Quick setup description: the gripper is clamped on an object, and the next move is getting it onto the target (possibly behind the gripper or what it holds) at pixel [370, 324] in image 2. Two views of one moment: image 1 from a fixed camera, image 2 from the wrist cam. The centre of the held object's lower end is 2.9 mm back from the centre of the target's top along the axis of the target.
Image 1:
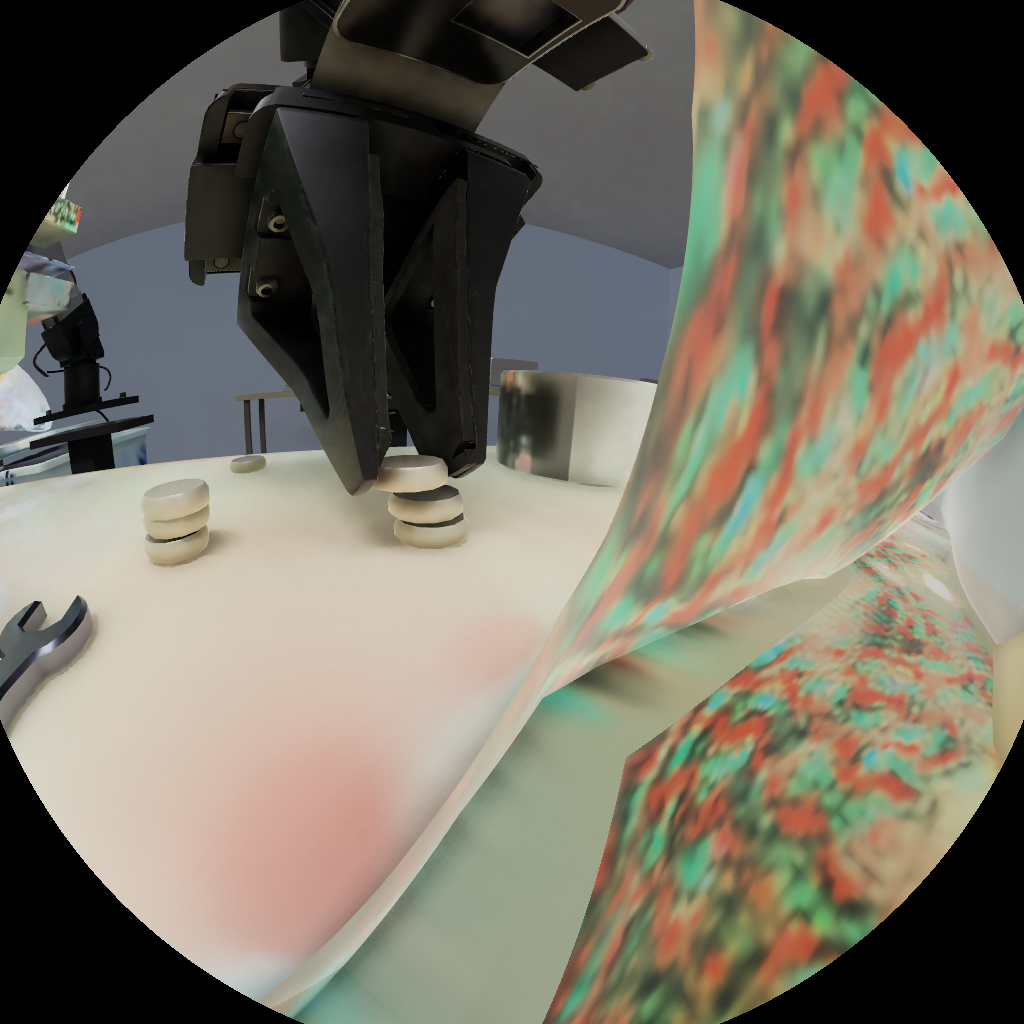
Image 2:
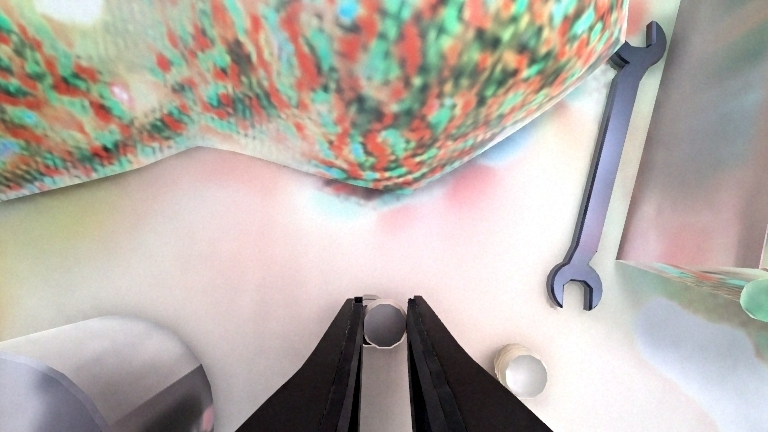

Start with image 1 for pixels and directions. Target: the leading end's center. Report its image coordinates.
[408, 483]
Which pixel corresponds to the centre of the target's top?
[426, 491]
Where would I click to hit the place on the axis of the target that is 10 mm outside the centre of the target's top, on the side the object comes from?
[426, 444]
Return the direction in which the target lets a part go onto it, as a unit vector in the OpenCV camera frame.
[-0.07, 0.95, 0.32]
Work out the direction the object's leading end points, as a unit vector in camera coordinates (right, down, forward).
[-0.05, 0.95, 0.30]
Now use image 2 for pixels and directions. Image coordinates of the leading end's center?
[384, 321]
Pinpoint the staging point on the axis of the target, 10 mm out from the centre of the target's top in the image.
[369, 333]
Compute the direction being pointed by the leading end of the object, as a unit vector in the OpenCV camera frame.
[-0.02, 0.08, 1.00]
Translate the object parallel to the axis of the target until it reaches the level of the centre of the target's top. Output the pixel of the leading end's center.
[384, 319]
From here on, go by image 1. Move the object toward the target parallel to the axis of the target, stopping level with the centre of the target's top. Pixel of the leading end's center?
[408, 496]
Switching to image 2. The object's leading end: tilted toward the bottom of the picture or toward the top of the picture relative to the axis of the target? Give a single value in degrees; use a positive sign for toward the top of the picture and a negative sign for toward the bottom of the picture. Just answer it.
1
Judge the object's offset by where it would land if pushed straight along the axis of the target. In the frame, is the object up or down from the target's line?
It's up from the line in the frame.
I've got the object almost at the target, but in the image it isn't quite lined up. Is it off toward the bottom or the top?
top
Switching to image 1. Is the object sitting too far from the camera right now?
No
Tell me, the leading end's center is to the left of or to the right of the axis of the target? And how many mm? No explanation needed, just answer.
left, 4 mm
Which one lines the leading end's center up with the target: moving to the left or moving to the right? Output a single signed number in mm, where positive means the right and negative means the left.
4
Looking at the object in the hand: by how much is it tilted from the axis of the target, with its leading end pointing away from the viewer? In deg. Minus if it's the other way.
-1
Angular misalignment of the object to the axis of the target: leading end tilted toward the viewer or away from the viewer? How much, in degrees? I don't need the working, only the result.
toward, 1°
